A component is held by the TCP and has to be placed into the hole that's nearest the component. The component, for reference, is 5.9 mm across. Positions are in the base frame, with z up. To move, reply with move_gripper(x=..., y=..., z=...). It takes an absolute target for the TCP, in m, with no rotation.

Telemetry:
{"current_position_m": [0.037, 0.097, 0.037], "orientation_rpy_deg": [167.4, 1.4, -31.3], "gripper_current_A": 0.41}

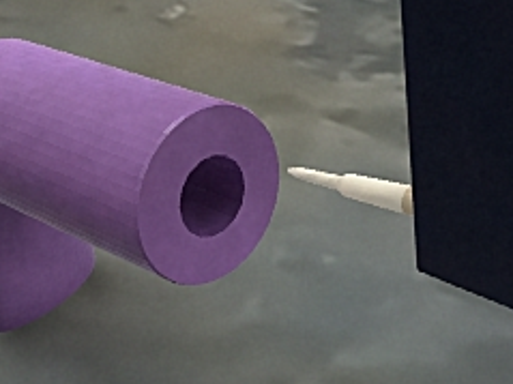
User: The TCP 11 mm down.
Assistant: move_gripper(x=0.037, y=0.097, z=0.026)
